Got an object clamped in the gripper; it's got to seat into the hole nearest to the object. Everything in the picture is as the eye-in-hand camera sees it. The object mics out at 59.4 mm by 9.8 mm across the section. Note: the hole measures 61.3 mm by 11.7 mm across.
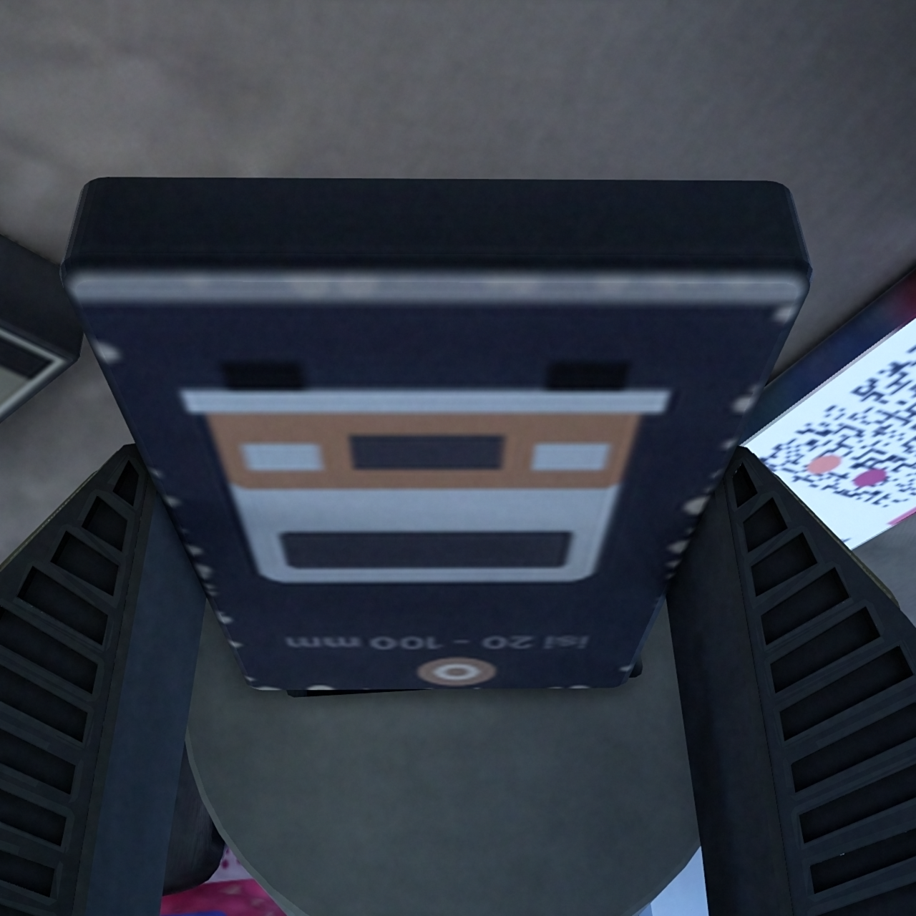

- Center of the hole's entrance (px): [463, 655]
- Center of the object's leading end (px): [437, 662]
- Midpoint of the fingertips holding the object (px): [437, 467]
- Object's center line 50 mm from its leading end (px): [438, 506]
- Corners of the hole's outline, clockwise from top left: [287, 633], [633, 614], [644, 676], [284, 698]
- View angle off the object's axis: 21 degrees
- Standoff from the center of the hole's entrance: 12.8 mm
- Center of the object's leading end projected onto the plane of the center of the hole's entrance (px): [438, 690]
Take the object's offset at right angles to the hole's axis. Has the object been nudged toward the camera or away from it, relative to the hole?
Toward it
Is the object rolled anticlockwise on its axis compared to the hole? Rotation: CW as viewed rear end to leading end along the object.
No
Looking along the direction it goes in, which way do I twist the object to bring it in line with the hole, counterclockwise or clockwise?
Twist it 3° counterclockwise.
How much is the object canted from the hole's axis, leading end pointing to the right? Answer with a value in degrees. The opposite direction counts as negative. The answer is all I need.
-1
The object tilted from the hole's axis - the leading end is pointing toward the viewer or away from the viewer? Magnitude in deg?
Away, 1 degree
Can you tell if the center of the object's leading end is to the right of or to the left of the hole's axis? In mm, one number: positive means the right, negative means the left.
-4.3
